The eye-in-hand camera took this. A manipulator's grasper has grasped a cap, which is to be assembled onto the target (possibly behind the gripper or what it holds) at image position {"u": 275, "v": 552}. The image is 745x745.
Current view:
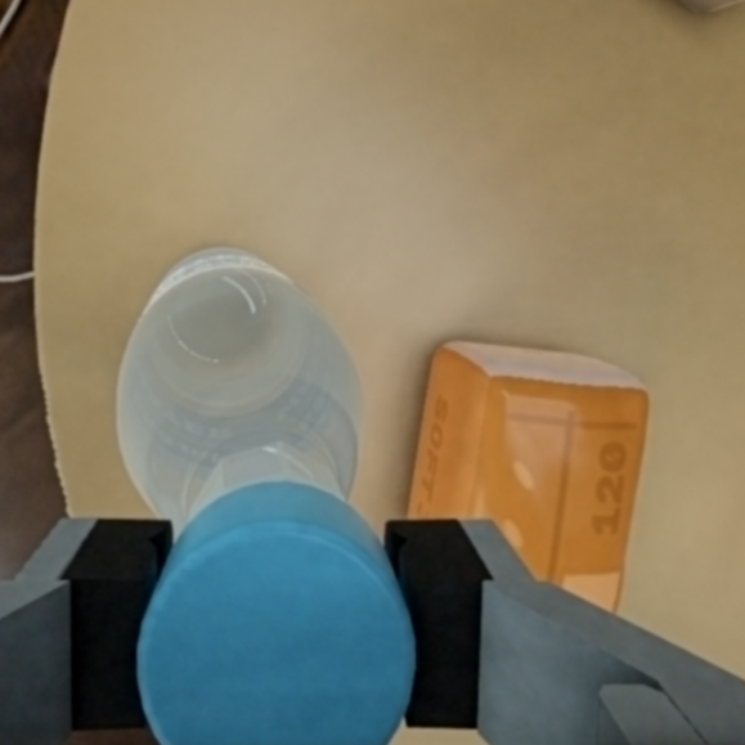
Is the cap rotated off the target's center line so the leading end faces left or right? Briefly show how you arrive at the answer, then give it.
Leading end at [277, 593]
10 mm back along its center line: [277, 639]
If it were straight, that would be at [288, 647]
The difference has a component of 9.4 px left
At about 8.68 px/mm, that's 9.4 / 8.68 = 1.1 mm
Its tail end leans asin(1.1 / 10) = 6° that way, so its leading end points right
So: Right

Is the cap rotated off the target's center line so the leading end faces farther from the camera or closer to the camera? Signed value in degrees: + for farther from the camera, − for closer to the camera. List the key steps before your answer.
Leading end at [277, 593]
10 mm back along its center line: [277, 639]
If it were straight, that would be at [288, 647]
The difference has a component of 9.9 px closer to the camera
At about 7.89 px/mm, that's 9.9 / 7.89 = 1.3 mm
Its tail end leans asin(1.3 / 10) = 7° that way, so its leading end points farther from the camera
So: 7

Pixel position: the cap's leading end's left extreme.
[163, 619]

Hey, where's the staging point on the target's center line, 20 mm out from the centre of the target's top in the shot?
[296, 647]

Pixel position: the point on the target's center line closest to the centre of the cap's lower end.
[283, 590]

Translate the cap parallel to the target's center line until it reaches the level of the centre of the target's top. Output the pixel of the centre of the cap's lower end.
[270, 554]
